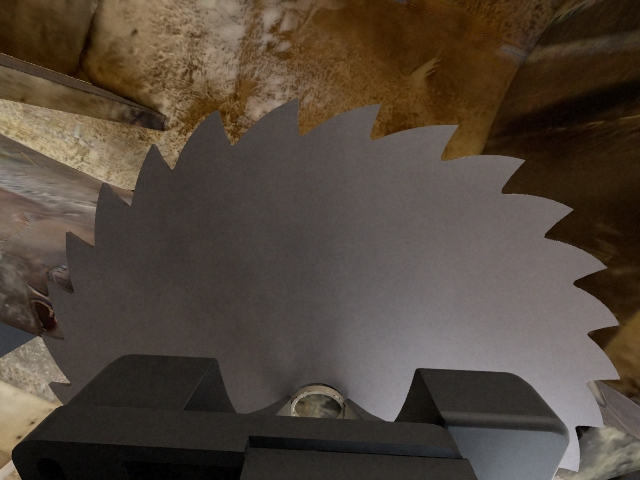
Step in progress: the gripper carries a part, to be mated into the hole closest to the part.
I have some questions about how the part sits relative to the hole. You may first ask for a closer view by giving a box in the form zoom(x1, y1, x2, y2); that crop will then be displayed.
zoom(270, 360, 370, 460)
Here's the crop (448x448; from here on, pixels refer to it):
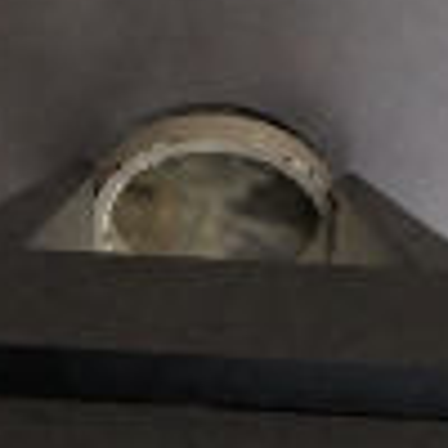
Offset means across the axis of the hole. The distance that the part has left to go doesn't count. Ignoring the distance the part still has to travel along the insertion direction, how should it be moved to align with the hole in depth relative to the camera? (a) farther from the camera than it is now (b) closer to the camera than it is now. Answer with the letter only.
a
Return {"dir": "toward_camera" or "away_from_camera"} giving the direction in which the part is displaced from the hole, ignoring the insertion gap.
{"dir": "toward_camera"}
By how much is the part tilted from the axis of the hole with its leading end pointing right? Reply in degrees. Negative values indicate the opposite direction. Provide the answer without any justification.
0
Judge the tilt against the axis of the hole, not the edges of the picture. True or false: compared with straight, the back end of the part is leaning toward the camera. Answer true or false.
false
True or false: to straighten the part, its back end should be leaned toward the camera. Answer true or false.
true
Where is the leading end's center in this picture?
(215,208)
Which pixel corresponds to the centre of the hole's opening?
(213,203)
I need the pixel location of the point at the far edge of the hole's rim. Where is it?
(207,300)
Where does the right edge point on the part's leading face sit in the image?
(340,216)
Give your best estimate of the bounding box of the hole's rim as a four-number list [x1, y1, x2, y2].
[90, 102, 336, 299]
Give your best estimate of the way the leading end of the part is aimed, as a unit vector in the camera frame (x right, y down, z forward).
[0.04, -0.33, 0.94]
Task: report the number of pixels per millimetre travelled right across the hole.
8.1
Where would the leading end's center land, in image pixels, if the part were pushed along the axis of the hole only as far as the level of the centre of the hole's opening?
(216,192)
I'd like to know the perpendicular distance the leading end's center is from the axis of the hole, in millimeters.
1.8 mm
